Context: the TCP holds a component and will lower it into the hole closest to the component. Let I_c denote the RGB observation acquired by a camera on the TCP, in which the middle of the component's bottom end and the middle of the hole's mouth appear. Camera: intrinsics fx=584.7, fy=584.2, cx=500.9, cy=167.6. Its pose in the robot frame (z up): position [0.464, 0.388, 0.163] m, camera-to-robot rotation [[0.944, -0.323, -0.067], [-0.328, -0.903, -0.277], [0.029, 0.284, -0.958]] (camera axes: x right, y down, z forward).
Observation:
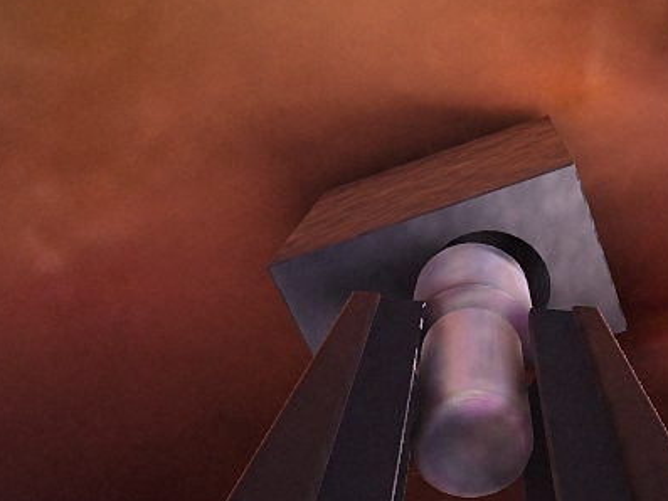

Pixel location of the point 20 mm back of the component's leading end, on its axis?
(471, 345)
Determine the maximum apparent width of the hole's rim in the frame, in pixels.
127 px
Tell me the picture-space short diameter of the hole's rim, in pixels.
113 px
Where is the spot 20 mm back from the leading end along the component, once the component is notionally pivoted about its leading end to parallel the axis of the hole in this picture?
(469, 346)
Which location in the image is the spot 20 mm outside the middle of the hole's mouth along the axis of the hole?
(488, 342)
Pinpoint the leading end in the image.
(472, 293)
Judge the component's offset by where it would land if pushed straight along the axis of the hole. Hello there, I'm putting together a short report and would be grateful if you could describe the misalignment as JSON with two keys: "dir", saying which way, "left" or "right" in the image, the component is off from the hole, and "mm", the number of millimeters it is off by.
{"dir": "left", "mm": 3.3}
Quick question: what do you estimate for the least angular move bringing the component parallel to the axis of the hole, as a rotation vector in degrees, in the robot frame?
[0, -1, 0]
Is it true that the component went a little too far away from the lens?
Yes
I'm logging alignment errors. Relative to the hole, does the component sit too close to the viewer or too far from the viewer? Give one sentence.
It sits too far from the viewer.
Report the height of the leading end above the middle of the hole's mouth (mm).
0.4 mm
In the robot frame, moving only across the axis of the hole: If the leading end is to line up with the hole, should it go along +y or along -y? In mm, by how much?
-y, 0.5 mm
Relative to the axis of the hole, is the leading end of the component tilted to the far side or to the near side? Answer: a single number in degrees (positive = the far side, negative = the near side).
+1
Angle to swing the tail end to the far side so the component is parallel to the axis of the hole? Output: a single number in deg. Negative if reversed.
+1
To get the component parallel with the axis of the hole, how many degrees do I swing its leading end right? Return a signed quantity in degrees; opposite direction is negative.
+1
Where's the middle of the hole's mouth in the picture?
(487, 289)
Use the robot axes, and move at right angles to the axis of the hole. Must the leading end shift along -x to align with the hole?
No
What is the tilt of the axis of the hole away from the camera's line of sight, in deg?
28°
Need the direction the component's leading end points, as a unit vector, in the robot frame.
[-0.02, 0.00, -1.00]
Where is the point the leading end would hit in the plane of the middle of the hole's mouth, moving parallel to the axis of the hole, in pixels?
(472, 292)
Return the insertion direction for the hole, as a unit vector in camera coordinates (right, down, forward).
[-0.03, -0.28, 0.96]
